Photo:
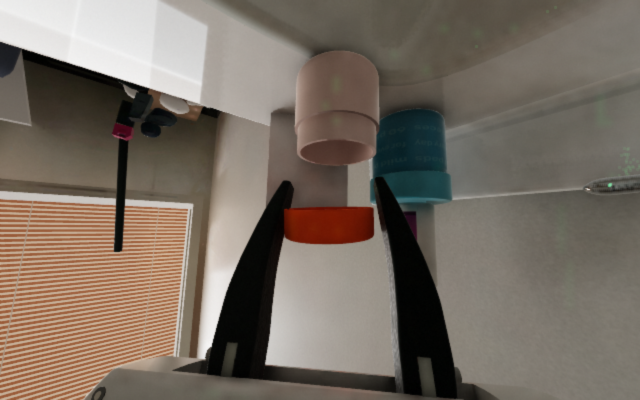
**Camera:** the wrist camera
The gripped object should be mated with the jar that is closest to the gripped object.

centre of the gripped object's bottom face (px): (328, 208)
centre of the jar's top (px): (336, 154)
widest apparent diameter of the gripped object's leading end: 90 px
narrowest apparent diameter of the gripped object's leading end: 3 px
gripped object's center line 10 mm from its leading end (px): (328, 223)
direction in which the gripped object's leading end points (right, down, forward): [-0.02, -1.00, 0.00]
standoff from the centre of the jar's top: 34.9 mm

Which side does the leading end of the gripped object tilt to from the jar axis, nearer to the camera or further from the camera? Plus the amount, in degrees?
7 degrees nearer

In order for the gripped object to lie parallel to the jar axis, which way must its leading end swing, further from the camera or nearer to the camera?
further

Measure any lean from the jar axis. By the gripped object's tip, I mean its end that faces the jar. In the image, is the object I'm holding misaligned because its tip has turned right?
No

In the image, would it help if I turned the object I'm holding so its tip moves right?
Yes

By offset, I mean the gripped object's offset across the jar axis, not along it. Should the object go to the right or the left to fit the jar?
It should go to the right.

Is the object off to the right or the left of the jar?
It's off to the left.
